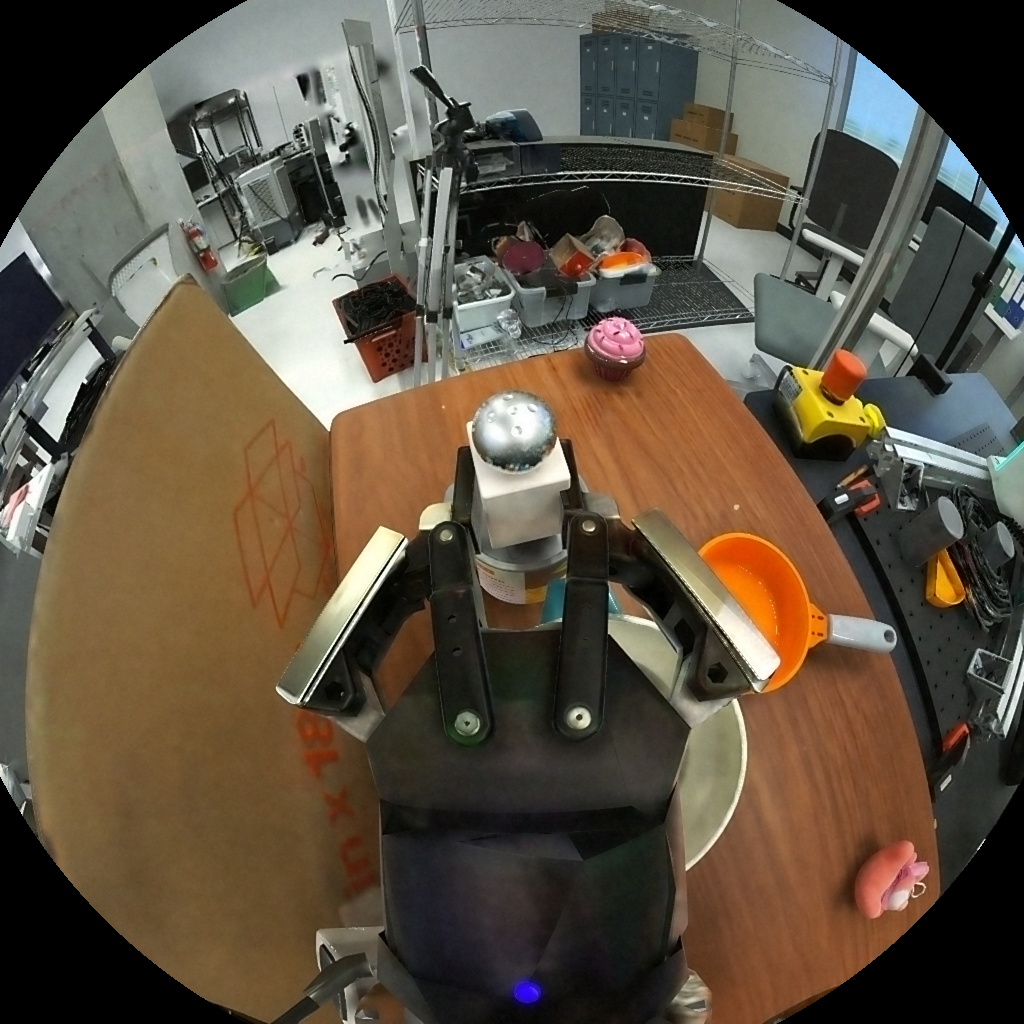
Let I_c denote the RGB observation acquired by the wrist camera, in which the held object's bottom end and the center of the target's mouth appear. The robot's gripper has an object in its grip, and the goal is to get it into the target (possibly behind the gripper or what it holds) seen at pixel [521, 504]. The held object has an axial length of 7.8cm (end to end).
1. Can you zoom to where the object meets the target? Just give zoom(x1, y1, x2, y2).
zoom(300, 330, 710, 740)
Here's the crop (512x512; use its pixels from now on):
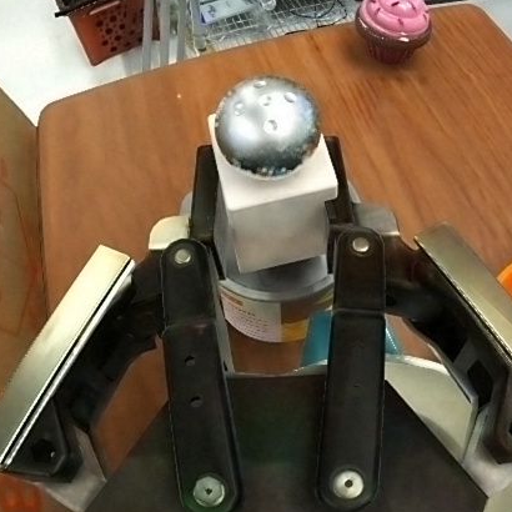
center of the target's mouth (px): [277, 218]
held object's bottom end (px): [276, 218]
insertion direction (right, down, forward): [0.06, 0.49, 0.87]
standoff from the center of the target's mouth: 4 mm
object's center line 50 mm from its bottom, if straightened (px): [270, 128]

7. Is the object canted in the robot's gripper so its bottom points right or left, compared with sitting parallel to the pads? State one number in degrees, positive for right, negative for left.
-1

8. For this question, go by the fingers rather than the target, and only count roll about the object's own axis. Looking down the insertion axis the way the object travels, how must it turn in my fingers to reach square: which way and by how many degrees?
Clockwise, 10 degrees

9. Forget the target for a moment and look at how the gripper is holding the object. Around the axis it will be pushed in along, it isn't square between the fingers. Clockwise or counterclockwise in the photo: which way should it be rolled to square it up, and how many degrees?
clockwise, 10 degrees

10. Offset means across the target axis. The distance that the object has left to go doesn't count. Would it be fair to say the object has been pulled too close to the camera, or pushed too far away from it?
pulled

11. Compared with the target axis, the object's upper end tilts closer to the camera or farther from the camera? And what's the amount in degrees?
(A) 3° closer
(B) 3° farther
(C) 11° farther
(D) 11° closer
D

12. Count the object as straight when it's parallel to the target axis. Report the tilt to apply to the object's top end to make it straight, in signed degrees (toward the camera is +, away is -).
-11°
